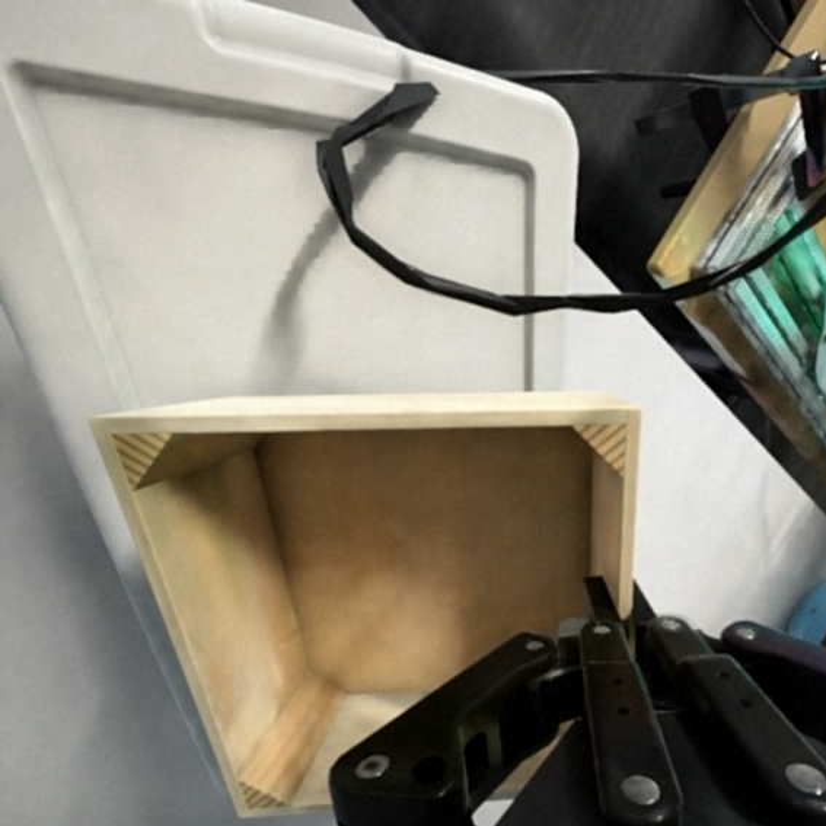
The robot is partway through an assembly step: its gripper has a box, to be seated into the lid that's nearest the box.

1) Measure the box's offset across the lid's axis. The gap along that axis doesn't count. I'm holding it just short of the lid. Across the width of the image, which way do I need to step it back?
To the left.
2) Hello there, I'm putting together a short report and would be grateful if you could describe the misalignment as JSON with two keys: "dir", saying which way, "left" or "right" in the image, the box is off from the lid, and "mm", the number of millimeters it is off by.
{"dir": "right", "mm": 11}
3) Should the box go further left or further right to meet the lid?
left
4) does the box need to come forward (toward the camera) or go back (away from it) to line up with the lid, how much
forward, 7 mm
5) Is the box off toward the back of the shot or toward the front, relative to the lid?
Toward the back
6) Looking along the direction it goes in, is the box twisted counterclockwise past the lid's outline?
Yes.
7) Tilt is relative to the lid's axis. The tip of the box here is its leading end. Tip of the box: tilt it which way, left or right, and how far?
20.7° to the left
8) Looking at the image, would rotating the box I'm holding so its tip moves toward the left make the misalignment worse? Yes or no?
No
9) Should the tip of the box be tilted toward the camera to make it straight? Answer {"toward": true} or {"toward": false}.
{"toward": true}
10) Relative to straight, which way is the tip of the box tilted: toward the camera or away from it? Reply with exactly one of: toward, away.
away
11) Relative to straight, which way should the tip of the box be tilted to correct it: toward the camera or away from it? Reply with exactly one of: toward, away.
toward
